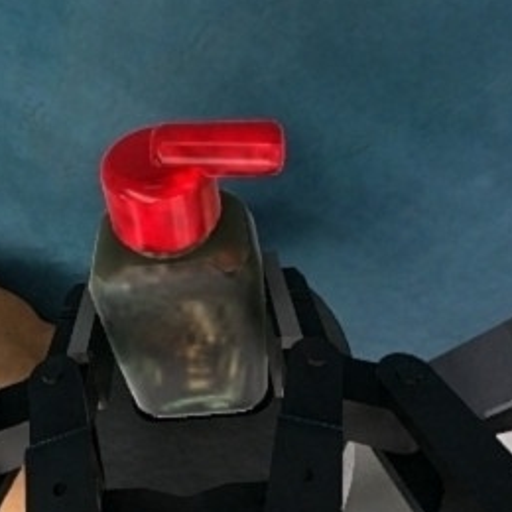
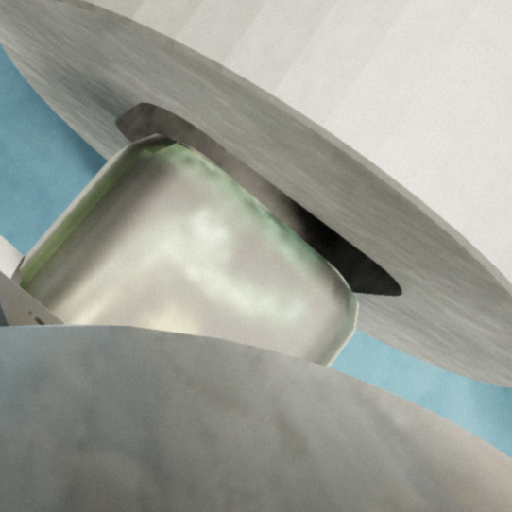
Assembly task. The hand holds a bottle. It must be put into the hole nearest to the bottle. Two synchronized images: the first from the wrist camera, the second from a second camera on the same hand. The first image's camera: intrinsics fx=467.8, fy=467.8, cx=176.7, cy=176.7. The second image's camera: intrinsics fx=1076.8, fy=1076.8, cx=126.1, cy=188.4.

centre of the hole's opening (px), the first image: (201, 365)
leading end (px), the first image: (200, 370)
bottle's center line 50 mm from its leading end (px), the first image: (181, 284)
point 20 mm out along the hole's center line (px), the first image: (190, 336)
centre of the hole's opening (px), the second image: (251, 204)
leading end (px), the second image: (245, 218)
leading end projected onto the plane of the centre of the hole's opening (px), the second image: (257, 201)
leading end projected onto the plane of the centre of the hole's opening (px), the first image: (202, 375)
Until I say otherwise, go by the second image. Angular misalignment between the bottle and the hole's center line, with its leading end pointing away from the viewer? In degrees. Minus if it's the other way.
1
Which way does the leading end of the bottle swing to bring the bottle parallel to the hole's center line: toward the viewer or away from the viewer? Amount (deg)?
toward, 1 degree
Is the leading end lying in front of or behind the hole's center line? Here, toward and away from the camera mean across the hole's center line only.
in front
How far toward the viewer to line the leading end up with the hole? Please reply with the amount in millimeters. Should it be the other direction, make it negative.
-4
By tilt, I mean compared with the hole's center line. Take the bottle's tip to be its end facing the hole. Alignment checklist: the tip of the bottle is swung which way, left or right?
right
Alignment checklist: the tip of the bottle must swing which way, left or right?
left
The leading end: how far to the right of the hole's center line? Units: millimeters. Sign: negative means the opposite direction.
1
